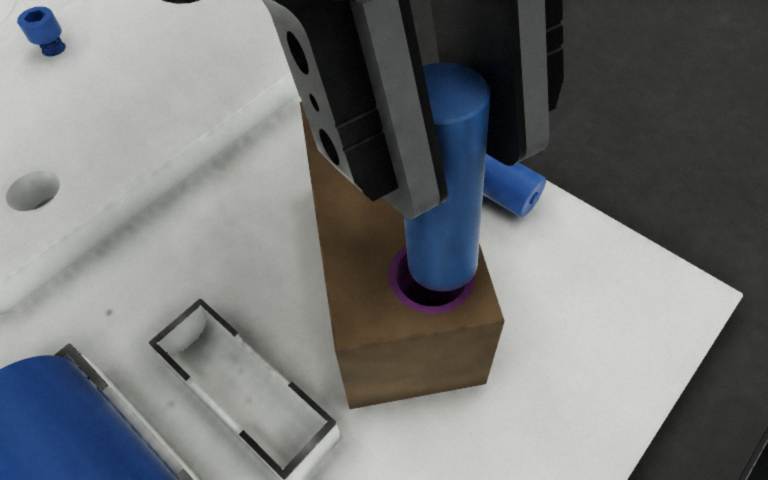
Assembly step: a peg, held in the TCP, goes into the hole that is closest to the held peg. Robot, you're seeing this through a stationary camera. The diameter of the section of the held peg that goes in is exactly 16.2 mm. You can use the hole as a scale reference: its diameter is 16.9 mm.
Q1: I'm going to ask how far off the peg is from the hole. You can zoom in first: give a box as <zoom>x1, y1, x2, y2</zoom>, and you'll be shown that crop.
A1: <zoom>320, 50, 630, 360</zoom>
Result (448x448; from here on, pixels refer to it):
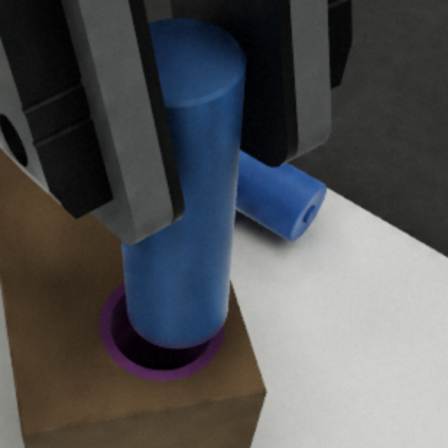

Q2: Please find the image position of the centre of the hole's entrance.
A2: (161,324)

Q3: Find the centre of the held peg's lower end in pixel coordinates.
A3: (177,308)

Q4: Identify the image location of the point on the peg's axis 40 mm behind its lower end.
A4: (175,120)

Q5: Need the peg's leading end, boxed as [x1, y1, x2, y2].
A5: [127, 269, 227, 350]

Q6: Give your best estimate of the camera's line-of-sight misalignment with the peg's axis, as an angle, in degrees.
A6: 36°

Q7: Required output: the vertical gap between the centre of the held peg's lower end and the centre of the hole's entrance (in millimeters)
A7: 4 mm

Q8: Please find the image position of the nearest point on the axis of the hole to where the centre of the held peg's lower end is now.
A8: (162,310)

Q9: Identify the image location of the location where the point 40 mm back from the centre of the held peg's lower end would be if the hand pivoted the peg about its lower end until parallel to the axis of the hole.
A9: (192,135)

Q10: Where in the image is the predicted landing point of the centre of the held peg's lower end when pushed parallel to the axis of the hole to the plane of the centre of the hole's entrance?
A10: (175,322)

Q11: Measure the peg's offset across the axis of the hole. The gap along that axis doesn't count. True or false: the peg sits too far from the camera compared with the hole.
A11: True

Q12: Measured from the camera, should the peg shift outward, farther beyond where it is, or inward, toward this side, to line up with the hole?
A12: Inward

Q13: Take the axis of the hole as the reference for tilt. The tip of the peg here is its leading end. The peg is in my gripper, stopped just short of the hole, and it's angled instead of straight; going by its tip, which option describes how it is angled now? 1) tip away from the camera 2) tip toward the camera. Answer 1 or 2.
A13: 2

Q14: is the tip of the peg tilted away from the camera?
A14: no
